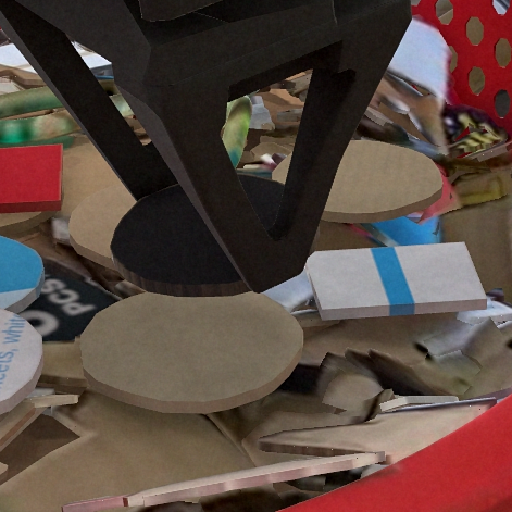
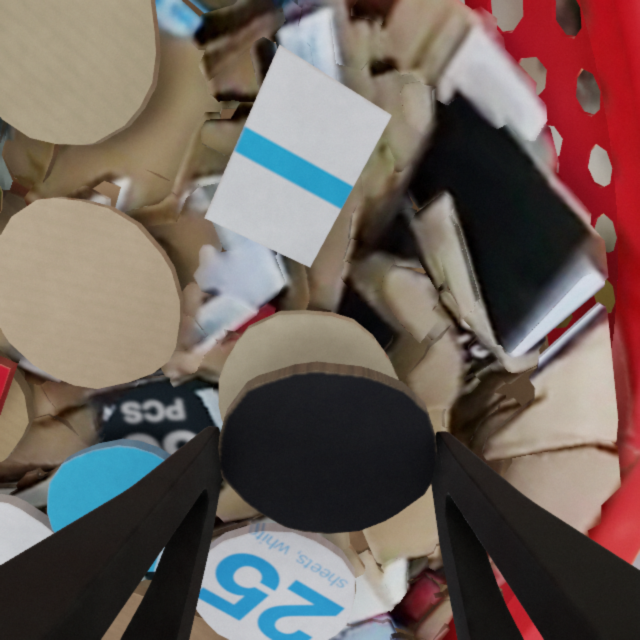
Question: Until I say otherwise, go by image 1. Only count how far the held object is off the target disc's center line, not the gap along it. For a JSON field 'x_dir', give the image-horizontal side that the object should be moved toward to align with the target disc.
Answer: left

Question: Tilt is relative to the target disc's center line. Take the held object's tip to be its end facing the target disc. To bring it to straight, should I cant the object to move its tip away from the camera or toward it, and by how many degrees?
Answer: Tip toward the camera, 3°

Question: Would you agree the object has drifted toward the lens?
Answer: Yes

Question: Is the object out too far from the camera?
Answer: No

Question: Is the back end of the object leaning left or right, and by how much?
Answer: Left, 6°
